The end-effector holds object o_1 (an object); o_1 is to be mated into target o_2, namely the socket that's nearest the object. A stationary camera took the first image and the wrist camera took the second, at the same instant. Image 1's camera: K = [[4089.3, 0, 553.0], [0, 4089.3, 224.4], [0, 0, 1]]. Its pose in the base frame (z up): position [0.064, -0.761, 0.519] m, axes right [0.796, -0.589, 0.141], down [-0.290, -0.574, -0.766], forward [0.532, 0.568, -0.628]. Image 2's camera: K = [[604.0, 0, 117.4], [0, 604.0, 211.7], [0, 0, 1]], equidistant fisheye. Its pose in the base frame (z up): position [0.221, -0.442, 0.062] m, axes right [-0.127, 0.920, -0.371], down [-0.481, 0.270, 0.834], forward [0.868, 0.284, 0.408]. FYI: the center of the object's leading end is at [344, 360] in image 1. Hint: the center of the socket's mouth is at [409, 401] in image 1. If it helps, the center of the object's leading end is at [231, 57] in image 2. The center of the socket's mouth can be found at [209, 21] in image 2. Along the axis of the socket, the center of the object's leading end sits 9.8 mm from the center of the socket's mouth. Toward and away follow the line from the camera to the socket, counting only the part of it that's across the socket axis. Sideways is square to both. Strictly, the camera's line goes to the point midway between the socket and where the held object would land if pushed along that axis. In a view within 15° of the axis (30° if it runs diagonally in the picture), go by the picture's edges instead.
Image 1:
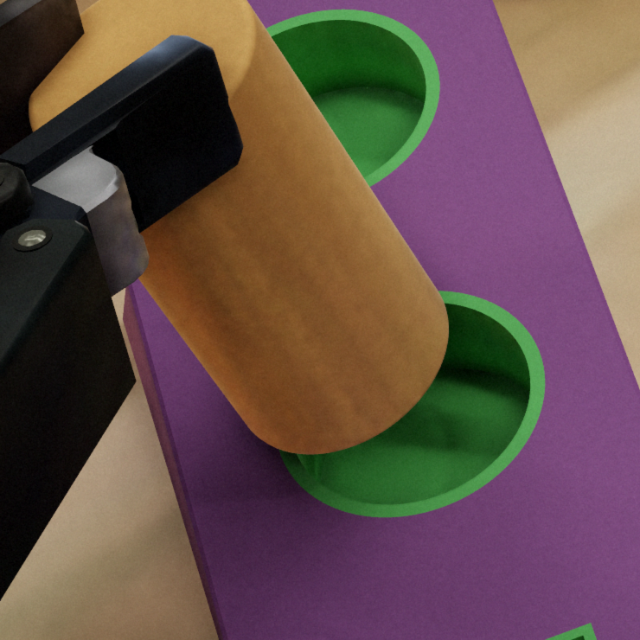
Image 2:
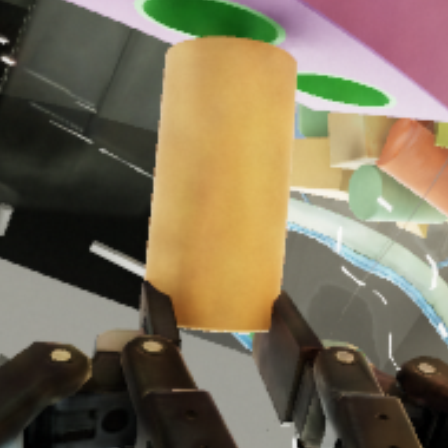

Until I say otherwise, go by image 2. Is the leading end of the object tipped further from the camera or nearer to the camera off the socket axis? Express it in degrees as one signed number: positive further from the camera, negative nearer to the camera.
4
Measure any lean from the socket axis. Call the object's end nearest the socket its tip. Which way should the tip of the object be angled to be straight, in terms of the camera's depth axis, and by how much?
Toward the camera, 4°
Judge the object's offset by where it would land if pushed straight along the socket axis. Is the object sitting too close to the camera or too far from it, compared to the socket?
Too close
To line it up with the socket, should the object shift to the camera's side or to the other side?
the other side
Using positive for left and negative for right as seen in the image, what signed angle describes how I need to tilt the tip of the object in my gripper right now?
-8°
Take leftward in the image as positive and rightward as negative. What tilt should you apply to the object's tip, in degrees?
-8°
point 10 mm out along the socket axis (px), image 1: [393, 365]
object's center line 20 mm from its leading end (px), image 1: [292, 287]
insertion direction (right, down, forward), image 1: [0.23, 0.62, 0.75]
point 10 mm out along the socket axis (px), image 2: [202, 53]
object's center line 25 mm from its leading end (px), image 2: [226, 142]
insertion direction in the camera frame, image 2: [0.22, -0.97, -0.05]
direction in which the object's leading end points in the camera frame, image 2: [0.09, -1.00, 0.03]
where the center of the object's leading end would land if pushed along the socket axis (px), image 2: [238, 25]
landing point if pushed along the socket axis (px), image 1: [360, 396]
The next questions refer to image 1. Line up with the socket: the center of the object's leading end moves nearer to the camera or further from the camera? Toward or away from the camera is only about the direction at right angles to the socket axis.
nearer
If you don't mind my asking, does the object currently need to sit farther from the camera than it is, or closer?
closer
